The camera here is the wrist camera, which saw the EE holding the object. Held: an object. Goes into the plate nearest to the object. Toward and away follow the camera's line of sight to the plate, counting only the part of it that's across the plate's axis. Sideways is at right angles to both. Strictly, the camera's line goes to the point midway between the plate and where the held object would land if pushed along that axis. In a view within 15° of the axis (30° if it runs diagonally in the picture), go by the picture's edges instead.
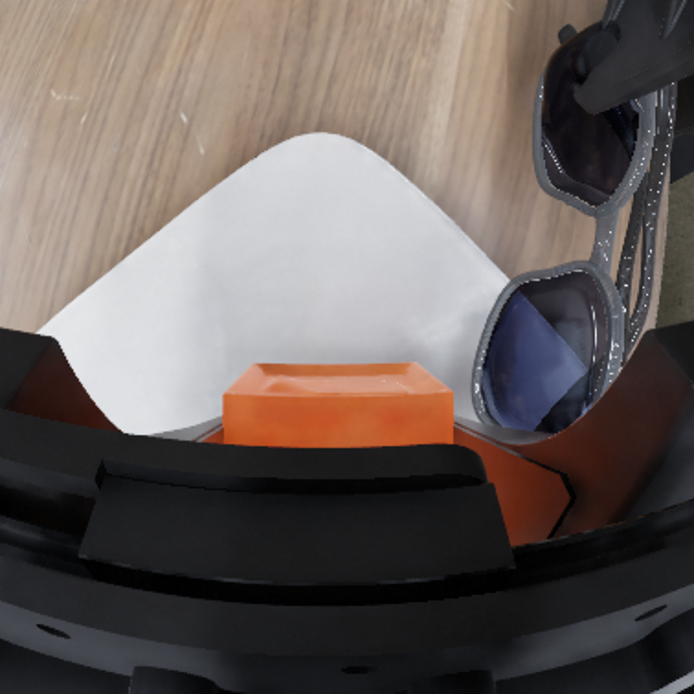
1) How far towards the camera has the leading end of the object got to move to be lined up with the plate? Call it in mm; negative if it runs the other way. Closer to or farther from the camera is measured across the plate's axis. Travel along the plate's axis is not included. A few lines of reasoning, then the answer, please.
Leading end at (334, 440), plate at (296, 466)
Gap along the axis ≈ 20.9 mm
Pushed straight in, it lands at (338, 428)
Its miss has a component of 51.3 px nearer to the camera
Scale that way ≈ 2.5 px/mm
Offset = 51.3 / 2.5 = 20.5 mm
Answer: -20.5

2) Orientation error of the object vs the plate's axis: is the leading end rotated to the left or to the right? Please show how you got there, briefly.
Leading end at (334, 440)
10 mm back along its center line: (335, 449)
If it were straight, that would be at (332, 447)
The difference has a component of 3.3 px to the right
At about 3.22 px/mm, that's 3.3 / 3.22 = 1.0 mm
Its tail end leans asin(1.0 / 10) = 6° that way, so its leading end points to the left
Answer: Left

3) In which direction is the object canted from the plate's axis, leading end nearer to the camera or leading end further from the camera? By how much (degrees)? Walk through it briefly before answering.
Leading end at (334, 440)
10 mm back along its center line: (335, 449)
If it were straight, that would be at (332, 447)
The difference has a component of 0.6 px further from the camera
At about 2.97 px/mm, that's 0.6 / 2.97 = 0.2 mm
Its tail end leans asin(0.2 / 10) = 1° that way, so its leading end points nearer to the camera
Answer: 1° nearer
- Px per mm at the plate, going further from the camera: 2.4
